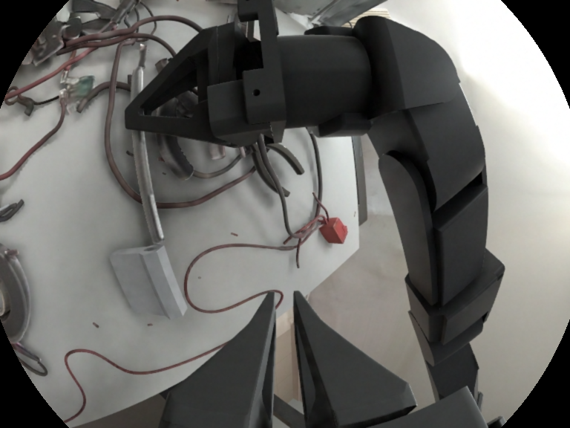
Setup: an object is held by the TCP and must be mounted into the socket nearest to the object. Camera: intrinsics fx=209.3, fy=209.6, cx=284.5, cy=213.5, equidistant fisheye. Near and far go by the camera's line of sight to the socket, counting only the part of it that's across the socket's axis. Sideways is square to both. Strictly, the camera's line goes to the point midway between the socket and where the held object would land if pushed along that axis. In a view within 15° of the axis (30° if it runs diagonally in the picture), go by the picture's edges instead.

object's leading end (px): (159, 243)
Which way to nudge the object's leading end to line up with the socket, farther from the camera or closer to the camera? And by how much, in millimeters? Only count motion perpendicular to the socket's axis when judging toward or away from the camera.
Unclear from this view: probably between 8.0 mm closer and 3.0 mm farther. A closer look or another angle would help.
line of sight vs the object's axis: 75°
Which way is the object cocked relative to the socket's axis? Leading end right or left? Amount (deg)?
left, 1°
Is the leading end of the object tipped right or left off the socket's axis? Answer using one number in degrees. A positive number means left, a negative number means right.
+1
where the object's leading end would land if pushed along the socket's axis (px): (159, 244)
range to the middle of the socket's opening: 15.1 cm
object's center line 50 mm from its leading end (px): (143, 171)
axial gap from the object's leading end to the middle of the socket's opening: 0.7 mm
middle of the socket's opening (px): (150, 249)
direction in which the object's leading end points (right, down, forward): [0.12, 0.96, 0.25]
